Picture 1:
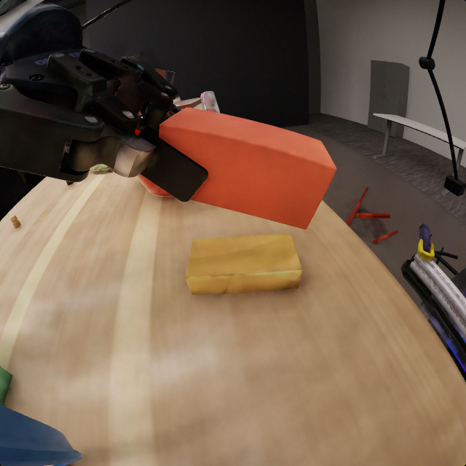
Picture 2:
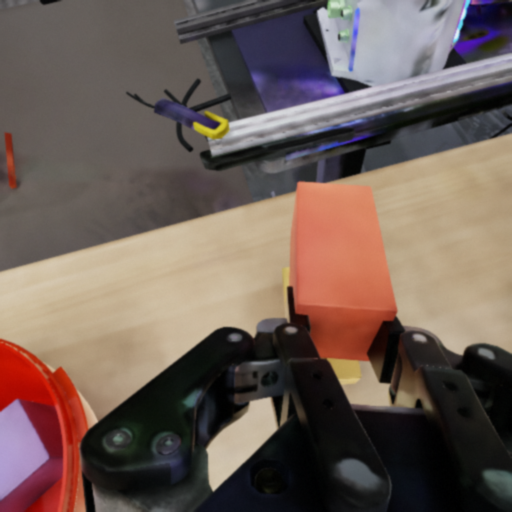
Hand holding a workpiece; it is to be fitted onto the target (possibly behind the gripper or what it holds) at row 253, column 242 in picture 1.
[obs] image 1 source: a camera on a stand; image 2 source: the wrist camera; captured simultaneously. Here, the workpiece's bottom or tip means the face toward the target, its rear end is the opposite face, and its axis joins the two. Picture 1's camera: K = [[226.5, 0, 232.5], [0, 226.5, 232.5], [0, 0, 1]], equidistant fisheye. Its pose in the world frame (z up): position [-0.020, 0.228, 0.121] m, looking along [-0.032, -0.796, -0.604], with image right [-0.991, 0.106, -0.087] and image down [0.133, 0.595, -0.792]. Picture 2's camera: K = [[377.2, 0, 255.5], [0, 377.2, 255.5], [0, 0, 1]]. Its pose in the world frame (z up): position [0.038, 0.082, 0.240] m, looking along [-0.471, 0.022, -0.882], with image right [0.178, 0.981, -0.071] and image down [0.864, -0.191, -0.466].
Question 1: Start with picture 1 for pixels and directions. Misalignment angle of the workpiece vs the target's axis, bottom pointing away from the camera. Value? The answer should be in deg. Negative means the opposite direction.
7
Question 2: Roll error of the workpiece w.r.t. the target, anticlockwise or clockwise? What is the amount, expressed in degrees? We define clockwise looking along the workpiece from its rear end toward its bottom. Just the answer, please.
clockwise, 8°
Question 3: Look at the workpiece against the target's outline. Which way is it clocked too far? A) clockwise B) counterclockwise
A
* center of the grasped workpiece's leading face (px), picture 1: (236, 191)
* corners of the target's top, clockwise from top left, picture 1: (192, 238), (291, 232), (303, 270), (183, 277)
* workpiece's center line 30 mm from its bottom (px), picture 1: (248, 141)
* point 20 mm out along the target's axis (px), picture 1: (240, 228)
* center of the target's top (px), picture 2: (318, 317)
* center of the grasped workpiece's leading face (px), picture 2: (325, 289)
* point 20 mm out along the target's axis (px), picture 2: (321, 306)
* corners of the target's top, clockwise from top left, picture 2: (281, 266), (340, 261), (363, 378), (293, 383)
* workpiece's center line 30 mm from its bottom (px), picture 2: (336, 246)
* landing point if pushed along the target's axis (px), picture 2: (319, 318)
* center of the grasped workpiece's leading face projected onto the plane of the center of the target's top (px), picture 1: (241, 253)
